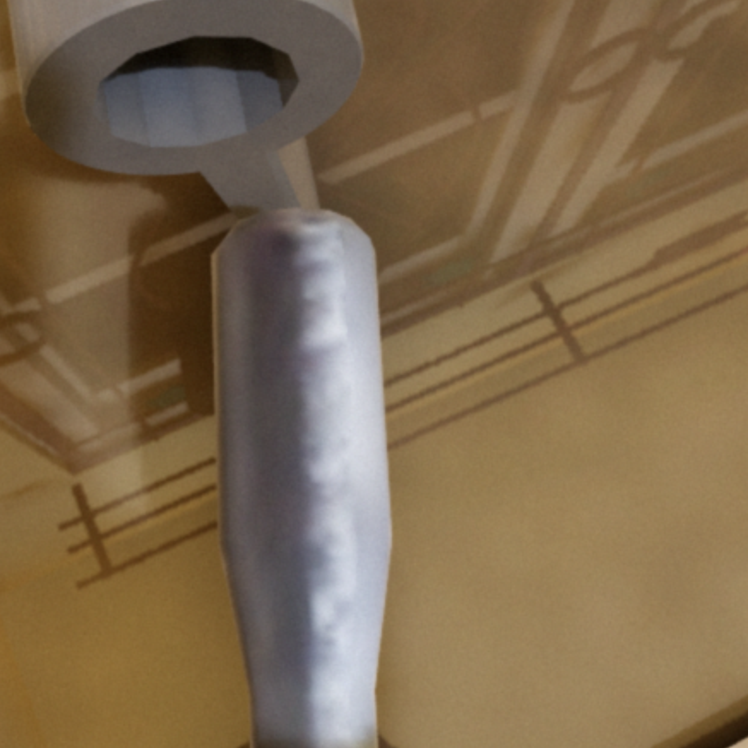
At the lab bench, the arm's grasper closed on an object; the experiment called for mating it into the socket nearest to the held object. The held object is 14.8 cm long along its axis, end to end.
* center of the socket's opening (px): (196, 96)
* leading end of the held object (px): (291, 230)
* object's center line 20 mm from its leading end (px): (301, 419)
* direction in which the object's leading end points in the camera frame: [-0.04, -0.98, 0.21]
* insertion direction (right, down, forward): [-0.18, -0.95, 0.25]
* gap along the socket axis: 14.0 mm
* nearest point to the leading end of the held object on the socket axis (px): (219, 222)
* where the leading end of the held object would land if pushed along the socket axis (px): (267, 110)
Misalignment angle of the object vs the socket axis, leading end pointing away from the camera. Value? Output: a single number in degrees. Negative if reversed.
-2
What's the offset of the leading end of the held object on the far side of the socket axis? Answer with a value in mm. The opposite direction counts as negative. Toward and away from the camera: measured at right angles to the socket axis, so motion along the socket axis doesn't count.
+5.8
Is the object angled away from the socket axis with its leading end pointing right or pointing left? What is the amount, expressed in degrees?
8 deg right
